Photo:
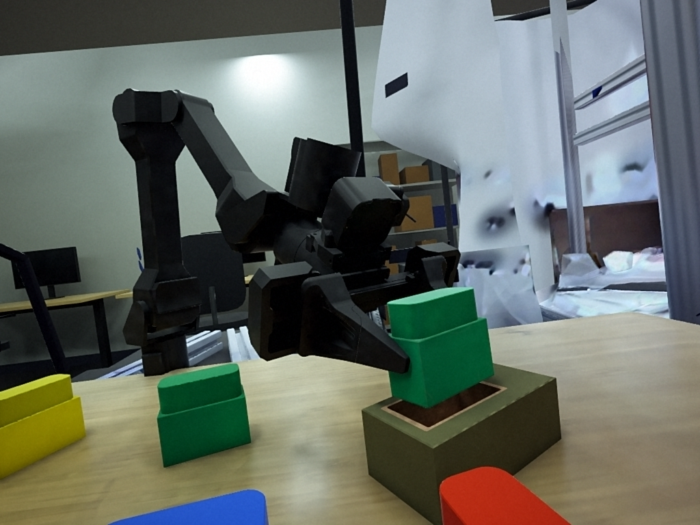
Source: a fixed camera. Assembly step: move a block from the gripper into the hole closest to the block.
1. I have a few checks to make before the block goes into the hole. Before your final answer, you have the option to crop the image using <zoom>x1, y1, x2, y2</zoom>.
<zoom>330, 270, 570, 510</zoom>
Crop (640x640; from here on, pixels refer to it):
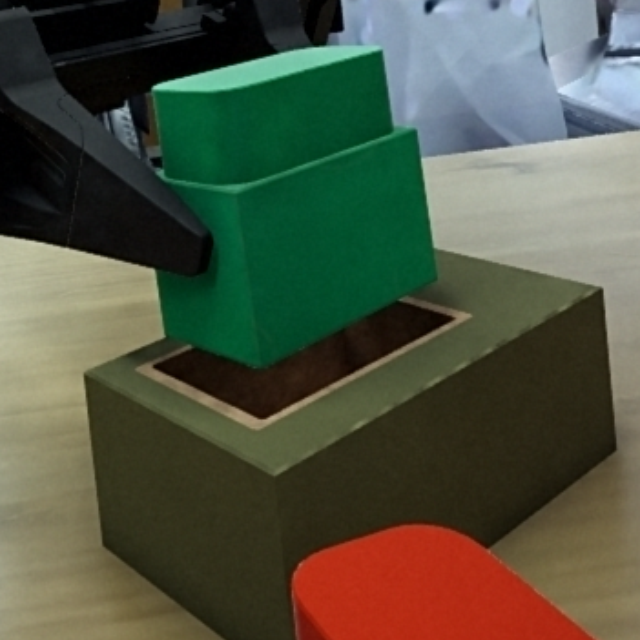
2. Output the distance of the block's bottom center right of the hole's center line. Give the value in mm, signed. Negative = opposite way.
0.3
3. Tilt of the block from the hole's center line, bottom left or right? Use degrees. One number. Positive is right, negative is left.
2.3
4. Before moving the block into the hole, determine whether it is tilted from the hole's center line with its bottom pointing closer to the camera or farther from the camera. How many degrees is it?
1.5° closer
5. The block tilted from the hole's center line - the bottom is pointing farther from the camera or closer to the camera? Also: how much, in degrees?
1.5° closer
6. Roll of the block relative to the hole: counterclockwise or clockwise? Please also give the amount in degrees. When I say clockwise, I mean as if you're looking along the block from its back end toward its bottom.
0.8° counterclockwise
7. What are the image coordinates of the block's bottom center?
[304, 306]
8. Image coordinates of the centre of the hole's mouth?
[306, 341]
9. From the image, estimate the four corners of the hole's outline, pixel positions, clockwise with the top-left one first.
[149, 366], [339, 282], [458, 318], [262, 420]
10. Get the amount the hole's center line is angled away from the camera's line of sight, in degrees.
66.0
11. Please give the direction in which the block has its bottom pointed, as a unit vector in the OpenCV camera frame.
[0.14, 0.99, 0.01]
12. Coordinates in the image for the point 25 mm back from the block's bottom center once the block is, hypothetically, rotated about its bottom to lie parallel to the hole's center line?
[293, 204]
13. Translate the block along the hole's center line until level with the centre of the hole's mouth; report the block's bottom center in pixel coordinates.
[307, 343]
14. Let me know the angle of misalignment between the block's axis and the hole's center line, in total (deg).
2.7
